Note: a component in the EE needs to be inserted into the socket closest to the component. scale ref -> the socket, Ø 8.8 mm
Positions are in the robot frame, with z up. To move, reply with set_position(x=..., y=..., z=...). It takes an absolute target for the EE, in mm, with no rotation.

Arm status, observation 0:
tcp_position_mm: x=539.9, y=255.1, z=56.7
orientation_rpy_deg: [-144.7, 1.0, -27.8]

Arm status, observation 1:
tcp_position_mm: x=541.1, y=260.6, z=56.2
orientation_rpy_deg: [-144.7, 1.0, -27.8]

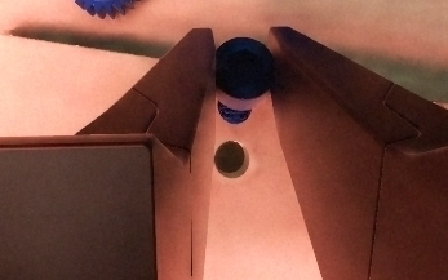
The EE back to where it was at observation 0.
set_position(x=539.9, y=255.1, z=56.7)
